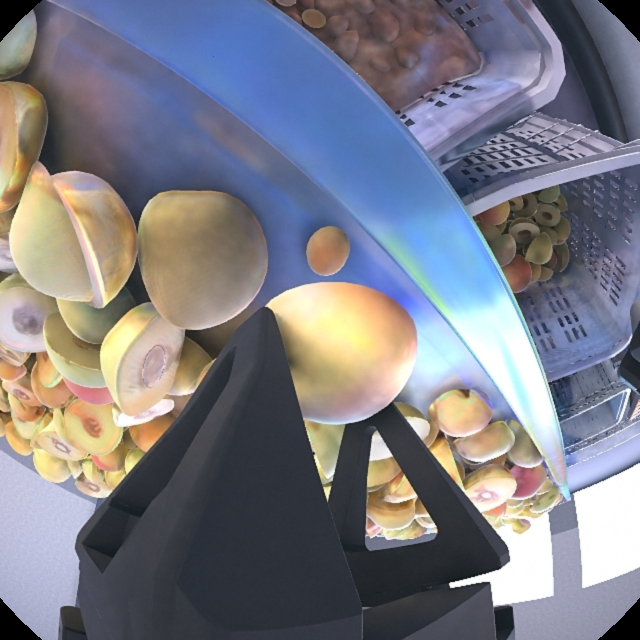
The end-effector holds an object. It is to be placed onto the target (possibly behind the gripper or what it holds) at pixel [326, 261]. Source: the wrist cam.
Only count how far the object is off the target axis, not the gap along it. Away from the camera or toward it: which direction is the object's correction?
Toward the camera.

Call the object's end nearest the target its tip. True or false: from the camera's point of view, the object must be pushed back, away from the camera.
False

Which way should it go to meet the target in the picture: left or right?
Left

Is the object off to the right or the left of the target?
It's off to the right.

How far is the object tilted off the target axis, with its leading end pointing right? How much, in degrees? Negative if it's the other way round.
-2

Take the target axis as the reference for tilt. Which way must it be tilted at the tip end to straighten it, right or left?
right
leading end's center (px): (334, 346)
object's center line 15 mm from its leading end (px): (333, 384)
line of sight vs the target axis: 35°
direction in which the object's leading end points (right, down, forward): [0.05, -0.71, 0.70]
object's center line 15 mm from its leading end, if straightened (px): (331, 384)
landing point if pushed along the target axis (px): (338, 282)
